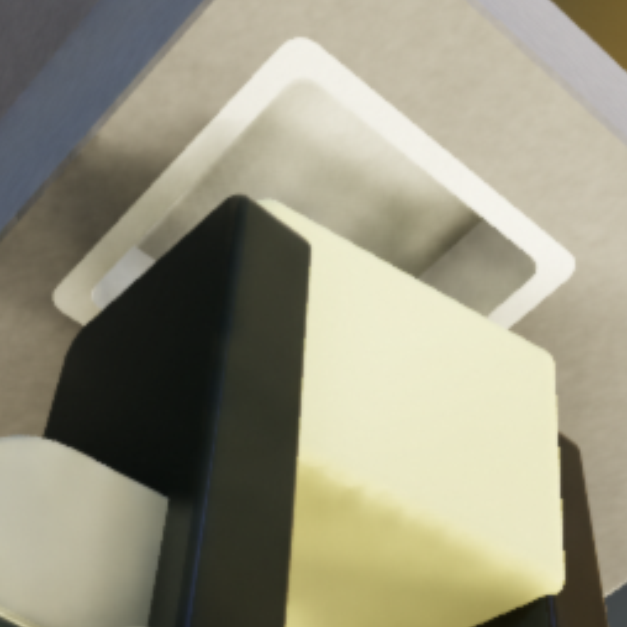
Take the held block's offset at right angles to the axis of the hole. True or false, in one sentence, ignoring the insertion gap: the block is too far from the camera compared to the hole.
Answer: True, it is too far from the camera.

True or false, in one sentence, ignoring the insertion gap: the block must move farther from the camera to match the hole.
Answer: False, it must not move farther from the camera.

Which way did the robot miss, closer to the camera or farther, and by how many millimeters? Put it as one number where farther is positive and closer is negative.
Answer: +3 mm

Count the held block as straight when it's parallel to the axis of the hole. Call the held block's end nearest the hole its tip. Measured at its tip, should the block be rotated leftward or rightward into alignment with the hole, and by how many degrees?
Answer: Leftward, 10.8°

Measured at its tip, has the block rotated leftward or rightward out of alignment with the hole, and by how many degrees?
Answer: Rightward, 10.8°

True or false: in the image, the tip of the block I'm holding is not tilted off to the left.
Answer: True

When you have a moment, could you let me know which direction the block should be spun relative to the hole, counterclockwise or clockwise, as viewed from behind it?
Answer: Clockwise

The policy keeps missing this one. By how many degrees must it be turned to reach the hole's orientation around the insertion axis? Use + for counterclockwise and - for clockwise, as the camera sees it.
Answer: -9.3°

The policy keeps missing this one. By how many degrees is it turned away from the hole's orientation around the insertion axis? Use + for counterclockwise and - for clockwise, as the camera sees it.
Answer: 9.3°

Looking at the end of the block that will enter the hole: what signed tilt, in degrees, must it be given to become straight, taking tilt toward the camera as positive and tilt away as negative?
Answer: -9.2°

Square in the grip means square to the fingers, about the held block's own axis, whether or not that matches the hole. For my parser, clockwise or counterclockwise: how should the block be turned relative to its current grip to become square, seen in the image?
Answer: clockwise

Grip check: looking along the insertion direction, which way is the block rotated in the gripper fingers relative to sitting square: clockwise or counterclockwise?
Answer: Counterclockwise
